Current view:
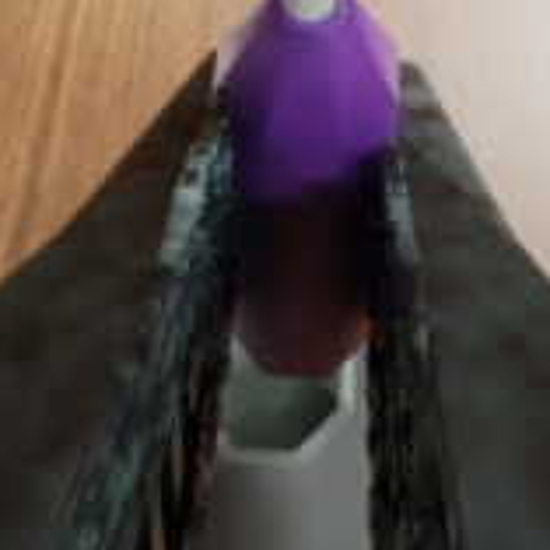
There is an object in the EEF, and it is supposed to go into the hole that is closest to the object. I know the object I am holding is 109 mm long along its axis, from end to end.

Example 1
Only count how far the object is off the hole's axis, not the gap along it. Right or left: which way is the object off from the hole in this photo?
It's off to the right.

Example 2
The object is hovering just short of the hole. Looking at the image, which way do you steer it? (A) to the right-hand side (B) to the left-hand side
B

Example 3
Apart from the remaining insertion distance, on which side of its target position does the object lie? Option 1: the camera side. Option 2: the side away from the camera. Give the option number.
1
